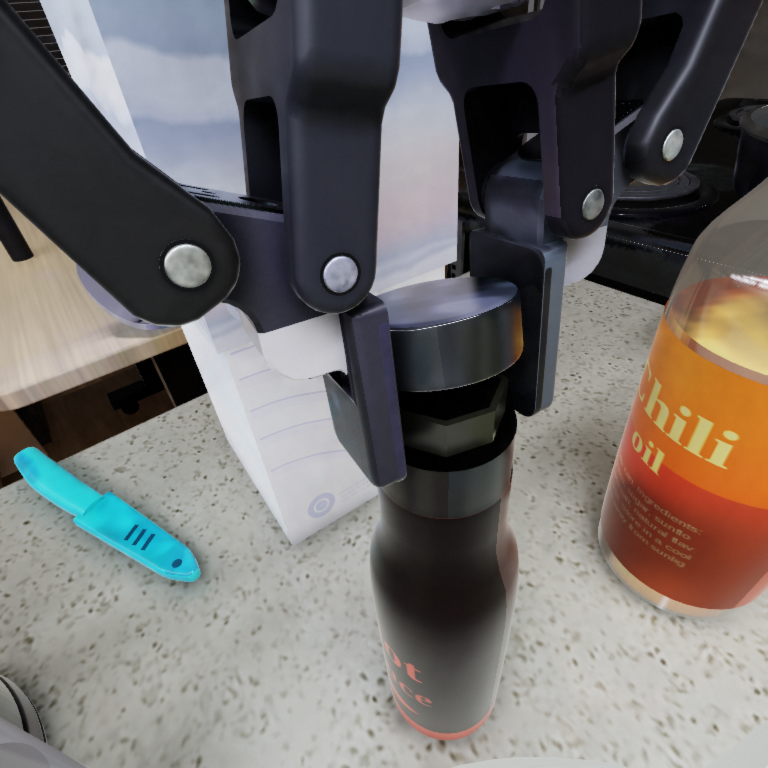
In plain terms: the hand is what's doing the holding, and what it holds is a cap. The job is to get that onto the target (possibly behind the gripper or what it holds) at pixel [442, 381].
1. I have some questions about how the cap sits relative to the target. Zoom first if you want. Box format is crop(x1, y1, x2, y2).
crop(270, 250, 530, 510)
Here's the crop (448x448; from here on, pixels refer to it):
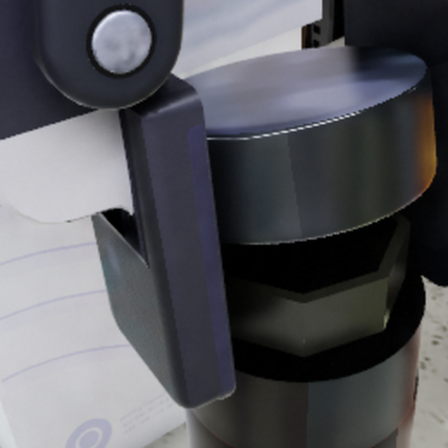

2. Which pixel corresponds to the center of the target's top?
(297, 226)

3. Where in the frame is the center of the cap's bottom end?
(293, 185)

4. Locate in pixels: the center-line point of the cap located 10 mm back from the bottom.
(281, 103)

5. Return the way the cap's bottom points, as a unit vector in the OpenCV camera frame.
[0.18, 0.90, 0.40]

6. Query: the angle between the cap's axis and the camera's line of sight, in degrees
68.4

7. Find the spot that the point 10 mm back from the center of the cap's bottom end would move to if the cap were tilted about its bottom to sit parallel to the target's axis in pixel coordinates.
(293, 110)

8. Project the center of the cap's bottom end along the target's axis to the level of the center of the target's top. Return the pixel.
(293, 228)

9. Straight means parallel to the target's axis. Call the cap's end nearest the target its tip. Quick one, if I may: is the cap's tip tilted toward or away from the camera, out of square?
Toward

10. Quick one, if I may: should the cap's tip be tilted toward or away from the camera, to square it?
Away

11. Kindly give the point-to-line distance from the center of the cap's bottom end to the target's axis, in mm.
1
